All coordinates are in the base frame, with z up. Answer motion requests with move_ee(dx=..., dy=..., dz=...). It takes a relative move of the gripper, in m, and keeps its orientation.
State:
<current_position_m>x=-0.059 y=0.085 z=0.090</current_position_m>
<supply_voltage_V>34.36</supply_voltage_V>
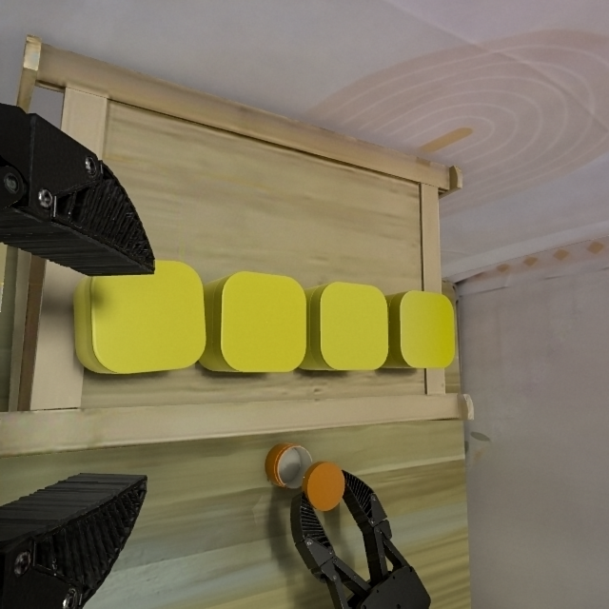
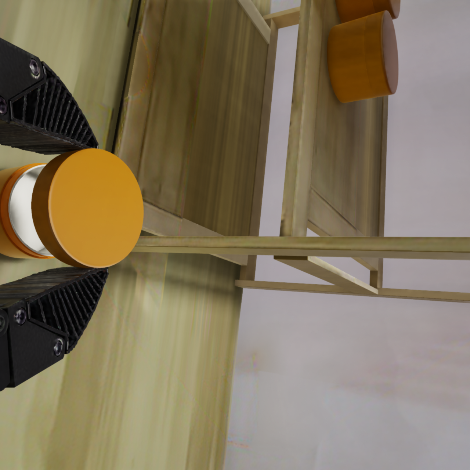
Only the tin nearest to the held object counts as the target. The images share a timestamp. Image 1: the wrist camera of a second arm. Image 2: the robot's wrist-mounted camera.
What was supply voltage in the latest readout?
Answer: 34.36 V

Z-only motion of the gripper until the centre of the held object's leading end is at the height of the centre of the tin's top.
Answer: move_ee(dx=0.000, dy=0.000, dz=-0.044)
